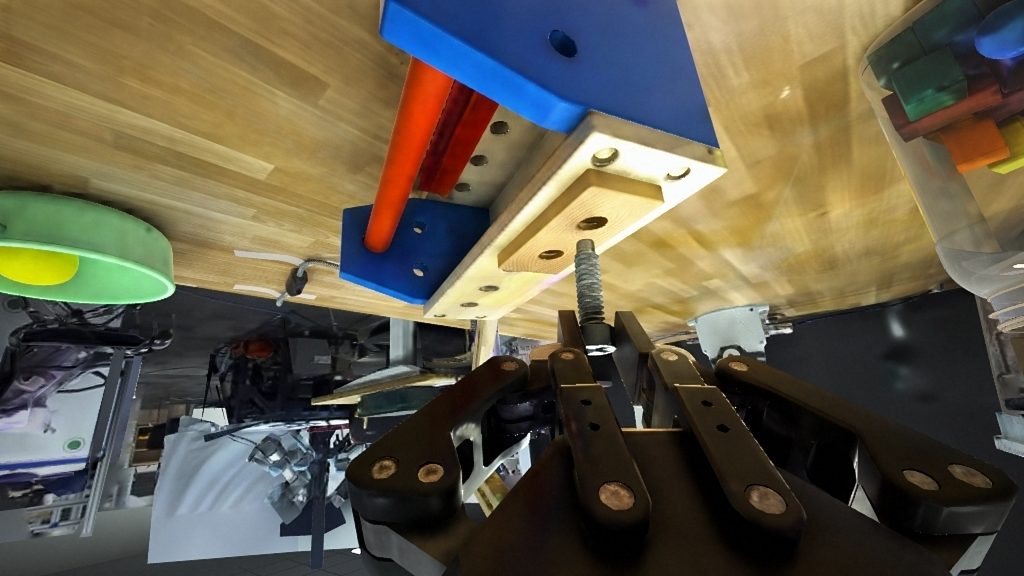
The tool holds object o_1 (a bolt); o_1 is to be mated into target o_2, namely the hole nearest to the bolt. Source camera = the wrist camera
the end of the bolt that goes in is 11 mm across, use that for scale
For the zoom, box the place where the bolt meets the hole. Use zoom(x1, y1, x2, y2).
zoom(510, 200, 640, 330)
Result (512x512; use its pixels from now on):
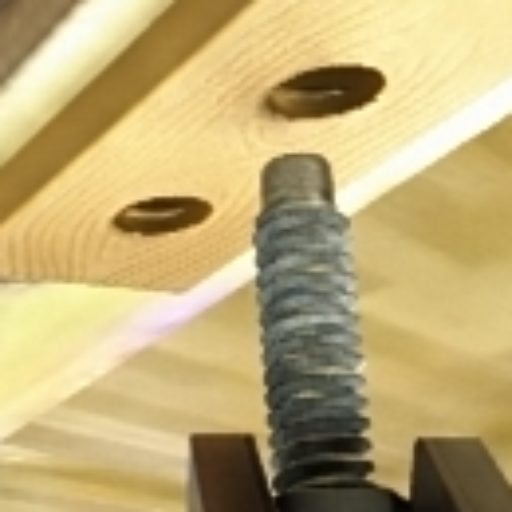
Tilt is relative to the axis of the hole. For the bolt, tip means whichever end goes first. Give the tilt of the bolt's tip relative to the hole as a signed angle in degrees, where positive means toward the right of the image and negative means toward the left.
+3°
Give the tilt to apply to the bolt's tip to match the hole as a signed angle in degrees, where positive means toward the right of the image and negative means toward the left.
-3°
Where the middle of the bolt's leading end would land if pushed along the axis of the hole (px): (288, 121)
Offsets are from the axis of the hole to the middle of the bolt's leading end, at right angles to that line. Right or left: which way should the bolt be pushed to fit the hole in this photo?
It should be pushed to the right.
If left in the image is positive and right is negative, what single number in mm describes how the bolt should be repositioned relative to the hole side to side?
-4.9 mm
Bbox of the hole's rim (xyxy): [268, 65, 386, 120]
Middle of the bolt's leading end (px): (295, 166)
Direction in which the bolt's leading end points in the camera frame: [-0.02, -0.93, 0.36]
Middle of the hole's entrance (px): (326, 94)
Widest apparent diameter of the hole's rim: 121 px
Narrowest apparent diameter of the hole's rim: 52 px
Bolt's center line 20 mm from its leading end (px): (309, 323)
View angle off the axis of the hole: 64 deg
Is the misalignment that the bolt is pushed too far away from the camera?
Yes
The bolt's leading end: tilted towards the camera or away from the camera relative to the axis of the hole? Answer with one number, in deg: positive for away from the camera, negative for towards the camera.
3
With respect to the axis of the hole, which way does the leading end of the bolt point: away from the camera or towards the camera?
Away
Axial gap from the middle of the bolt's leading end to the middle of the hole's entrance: 5.9 mm
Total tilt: 5 deg
